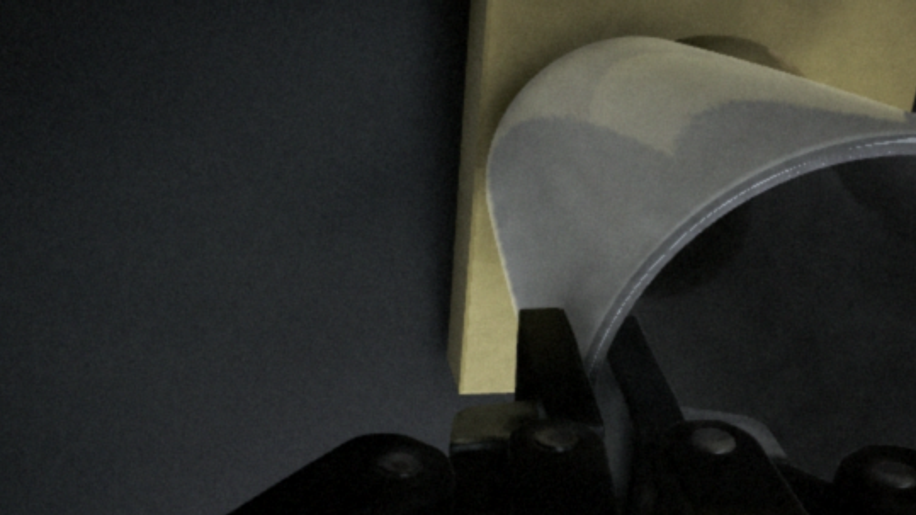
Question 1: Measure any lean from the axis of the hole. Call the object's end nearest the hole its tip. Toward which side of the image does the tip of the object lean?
Right
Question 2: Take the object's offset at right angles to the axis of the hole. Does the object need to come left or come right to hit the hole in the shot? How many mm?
Right, 21 mm
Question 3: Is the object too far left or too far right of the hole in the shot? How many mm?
Left, 21 mm
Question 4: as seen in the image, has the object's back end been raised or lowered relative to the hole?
it's been raised.
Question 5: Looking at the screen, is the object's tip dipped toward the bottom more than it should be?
Yes
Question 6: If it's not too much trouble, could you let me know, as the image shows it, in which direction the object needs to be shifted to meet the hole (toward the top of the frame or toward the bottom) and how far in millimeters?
Toward the bottom of the frame, 3 mm
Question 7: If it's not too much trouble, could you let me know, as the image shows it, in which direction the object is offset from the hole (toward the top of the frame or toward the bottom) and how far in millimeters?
Toward the top of the frame, 3 mm
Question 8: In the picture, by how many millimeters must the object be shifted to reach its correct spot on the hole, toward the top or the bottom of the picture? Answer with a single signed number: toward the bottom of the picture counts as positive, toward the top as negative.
+3 mm
